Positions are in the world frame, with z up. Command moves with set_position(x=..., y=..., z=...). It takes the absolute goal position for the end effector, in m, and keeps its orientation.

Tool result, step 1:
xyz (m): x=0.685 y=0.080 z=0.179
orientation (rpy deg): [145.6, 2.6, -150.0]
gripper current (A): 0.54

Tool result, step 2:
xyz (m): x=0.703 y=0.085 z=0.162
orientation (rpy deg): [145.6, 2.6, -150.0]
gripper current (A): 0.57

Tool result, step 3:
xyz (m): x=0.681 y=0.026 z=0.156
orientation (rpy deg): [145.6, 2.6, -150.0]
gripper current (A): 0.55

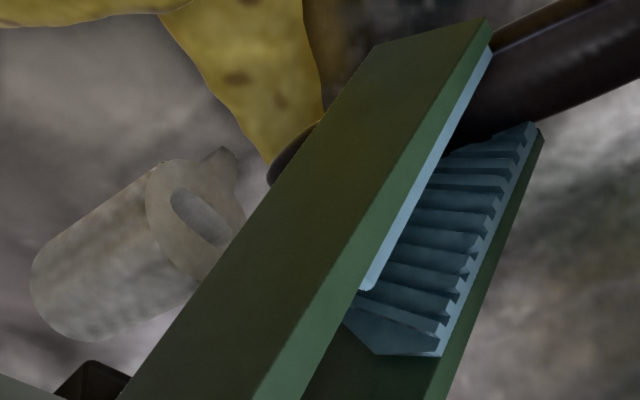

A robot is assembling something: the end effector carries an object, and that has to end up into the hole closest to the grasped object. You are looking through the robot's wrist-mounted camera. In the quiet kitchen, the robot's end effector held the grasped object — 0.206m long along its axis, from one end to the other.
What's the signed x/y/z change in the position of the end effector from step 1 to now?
x=-0.004 y=-0.054 z=-0.023
